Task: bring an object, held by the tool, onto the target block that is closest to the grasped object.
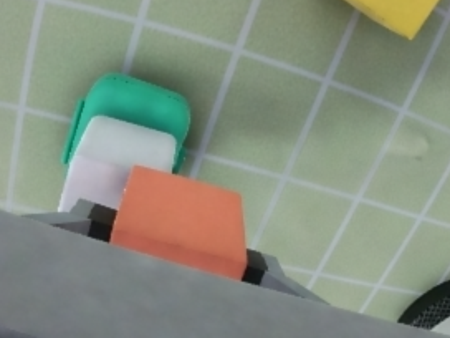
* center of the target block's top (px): [109, 208]
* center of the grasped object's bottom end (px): [175, 224]
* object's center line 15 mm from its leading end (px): [170, 252]
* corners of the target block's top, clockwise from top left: [69, 152], [172, 180], [145, 258], [52, 234]
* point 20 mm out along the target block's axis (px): [101, 244]
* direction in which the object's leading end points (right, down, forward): [0.01, -0.55, 0.84]
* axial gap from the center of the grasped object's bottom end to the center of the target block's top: 4.3 mm
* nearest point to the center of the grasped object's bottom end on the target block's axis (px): [107, 215]

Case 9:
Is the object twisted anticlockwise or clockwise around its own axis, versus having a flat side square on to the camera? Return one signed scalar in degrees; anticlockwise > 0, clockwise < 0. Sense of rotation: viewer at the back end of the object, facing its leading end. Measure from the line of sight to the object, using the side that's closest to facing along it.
-5

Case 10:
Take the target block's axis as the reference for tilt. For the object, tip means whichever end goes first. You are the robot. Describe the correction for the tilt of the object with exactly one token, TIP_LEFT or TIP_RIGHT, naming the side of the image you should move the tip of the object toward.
TIP_LEFT

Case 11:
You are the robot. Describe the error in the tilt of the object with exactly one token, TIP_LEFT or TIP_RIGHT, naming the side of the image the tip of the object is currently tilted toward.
TIP_RIGHT

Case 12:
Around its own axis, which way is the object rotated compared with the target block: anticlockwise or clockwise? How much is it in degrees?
anticlockwise, 4°

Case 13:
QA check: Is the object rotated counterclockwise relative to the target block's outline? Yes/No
Yes

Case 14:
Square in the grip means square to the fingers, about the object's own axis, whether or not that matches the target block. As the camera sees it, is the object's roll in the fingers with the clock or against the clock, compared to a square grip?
against the clock

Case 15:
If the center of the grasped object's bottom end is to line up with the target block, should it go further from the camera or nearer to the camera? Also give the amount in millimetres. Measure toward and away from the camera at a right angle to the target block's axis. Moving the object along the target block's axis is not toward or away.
nearer, 0.5 mm
